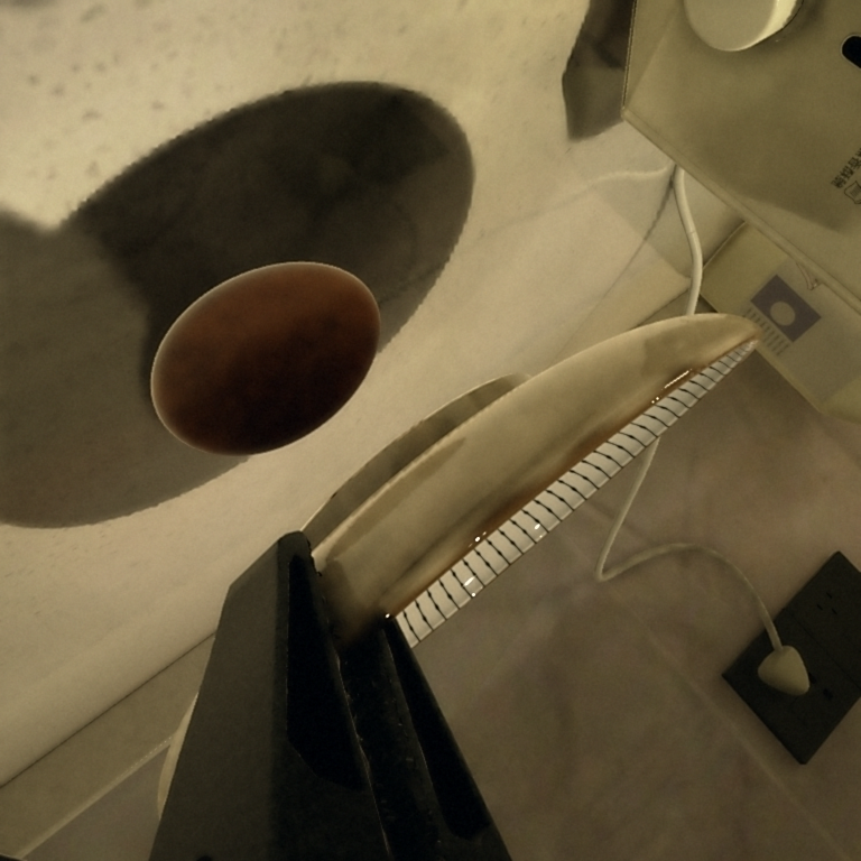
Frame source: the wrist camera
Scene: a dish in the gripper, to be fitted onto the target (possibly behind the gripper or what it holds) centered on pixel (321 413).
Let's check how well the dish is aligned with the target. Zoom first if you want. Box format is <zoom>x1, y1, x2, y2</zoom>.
<zoom>250, 290, 640, 680</zoom>
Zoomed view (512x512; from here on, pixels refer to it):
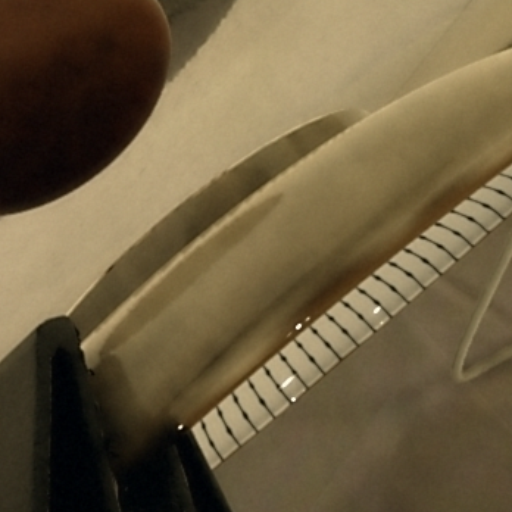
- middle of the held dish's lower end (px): (204,250)
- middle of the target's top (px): (93,161)
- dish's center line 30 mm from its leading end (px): (300,366)
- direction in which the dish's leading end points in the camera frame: [-0.63, -0.74, 0.22]
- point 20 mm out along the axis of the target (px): (160,242)
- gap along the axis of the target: 21.8 mm
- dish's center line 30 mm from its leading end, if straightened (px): (300,366)
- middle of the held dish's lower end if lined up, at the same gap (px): (166,249)
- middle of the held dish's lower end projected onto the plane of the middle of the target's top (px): (138,171)

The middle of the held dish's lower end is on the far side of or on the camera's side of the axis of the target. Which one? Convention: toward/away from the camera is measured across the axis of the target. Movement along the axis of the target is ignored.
far side

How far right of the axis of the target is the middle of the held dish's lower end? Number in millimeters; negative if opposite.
5.4

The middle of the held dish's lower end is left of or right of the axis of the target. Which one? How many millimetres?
right, 5.4 mm
